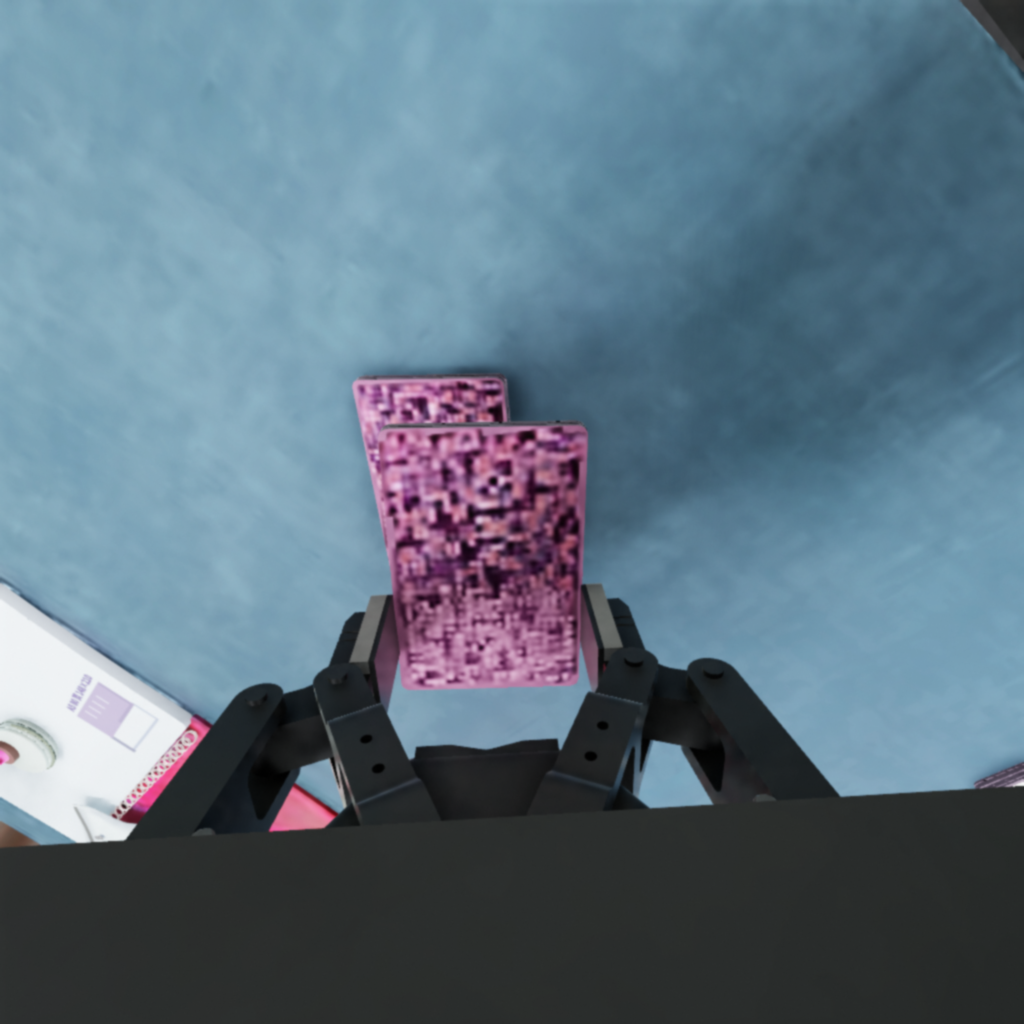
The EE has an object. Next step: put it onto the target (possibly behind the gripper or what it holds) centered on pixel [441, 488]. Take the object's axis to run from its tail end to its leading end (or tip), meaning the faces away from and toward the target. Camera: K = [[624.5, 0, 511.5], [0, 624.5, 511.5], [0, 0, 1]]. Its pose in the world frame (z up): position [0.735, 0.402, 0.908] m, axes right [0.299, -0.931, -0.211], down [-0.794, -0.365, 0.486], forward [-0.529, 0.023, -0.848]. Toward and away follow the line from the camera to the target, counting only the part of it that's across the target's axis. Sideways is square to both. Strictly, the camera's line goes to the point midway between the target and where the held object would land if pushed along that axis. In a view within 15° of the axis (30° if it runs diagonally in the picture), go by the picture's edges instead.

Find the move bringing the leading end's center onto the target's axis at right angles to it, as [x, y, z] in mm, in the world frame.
[-14.4, 29.4, 0.0]

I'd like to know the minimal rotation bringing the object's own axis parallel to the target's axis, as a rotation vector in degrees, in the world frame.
[-11, -11, 0]

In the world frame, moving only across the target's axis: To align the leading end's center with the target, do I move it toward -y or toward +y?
+y

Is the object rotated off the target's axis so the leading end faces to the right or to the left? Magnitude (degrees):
left, 9°

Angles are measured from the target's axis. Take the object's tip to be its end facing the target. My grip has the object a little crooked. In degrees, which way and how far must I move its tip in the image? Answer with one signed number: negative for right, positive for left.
-9°

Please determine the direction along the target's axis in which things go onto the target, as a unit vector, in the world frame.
[0.00, 0.00, -1.00]

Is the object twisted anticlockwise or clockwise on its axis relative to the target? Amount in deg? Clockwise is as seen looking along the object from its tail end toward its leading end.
clockwise, 3°

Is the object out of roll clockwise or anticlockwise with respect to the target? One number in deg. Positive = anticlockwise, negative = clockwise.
-3

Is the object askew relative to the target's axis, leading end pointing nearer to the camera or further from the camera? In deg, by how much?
further, 13°

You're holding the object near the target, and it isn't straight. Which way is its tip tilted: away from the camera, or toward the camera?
away

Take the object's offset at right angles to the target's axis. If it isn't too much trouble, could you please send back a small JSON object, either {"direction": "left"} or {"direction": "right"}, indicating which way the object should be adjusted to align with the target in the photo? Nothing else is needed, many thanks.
{"direction": "left"}

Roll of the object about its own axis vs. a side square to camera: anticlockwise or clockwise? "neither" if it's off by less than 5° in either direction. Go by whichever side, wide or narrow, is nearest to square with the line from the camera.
neither

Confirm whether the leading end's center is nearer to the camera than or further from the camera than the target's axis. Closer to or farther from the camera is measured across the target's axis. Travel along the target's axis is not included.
nearer
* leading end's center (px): [487, 560]
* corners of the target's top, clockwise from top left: [350, 379], [503, 377], [521, 584], [391, 576]
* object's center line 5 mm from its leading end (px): [486, 568]
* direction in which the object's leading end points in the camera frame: [-0.03, -0.39, 0.92]
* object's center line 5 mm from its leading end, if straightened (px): [483, 569]
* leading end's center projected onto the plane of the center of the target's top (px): [520, 485]
